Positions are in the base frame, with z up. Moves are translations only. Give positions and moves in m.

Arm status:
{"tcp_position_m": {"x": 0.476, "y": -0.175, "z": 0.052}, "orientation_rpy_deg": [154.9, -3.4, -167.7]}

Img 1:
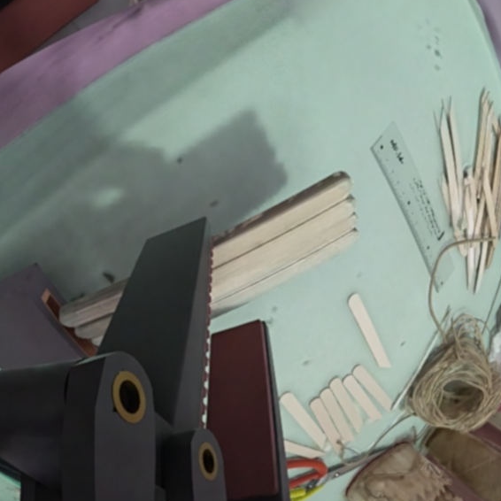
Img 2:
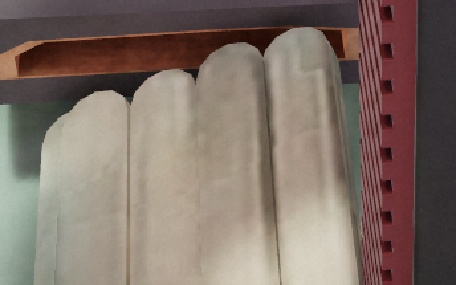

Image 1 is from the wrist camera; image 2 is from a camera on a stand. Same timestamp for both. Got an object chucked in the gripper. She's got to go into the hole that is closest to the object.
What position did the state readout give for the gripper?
{"x": 0.476, "y": -0.175, "z": 0.052}
